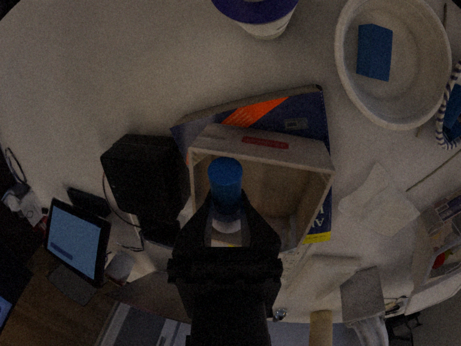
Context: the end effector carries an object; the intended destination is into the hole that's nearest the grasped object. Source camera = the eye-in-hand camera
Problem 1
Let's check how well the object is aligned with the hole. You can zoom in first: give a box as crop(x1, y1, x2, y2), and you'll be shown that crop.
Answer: crop(190, 150, 290, 250)
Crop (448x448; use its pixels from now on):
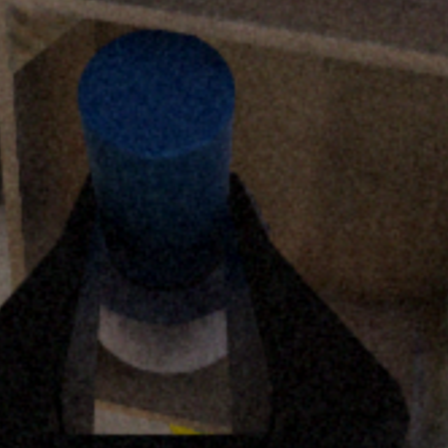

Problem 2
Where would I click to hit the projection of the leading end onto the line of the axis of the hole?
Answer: (165, 225)

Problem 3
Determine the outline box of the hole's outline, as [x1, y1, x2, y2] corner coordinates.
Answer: [103, 179, 228, 290]

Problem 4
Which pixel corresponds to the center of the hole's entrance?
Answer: (166, 233)

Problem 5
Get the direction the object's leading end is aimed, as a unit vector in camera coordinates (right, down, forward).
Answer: [0.01, 0.56, 0.83]

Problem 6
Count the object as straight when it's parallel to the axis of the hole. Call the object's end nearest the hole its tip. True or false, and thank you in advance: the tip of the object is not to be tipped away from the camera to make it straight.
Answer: True

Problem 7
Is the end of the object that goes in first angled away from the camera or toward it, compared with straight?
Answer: away

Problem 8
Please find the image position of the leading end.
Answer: (164, 231)

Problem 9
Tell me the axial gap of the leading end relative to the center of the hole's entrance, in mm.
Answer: 4.3 mm

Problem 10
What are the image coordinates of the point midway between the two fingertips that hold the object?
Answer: (166, 194)

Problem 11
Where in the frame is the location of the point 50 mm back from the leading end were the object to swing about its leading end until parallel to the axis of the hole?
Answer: (154, 112)

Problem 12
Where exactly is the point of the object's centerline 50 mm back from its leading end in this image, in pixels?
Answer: (157, 118)

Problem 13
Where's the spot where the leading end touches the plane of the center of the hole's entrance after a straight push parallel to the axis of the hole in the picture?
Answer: (165, 239)

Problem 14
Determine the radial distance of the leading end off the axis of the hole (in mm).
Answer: 1.6 mm
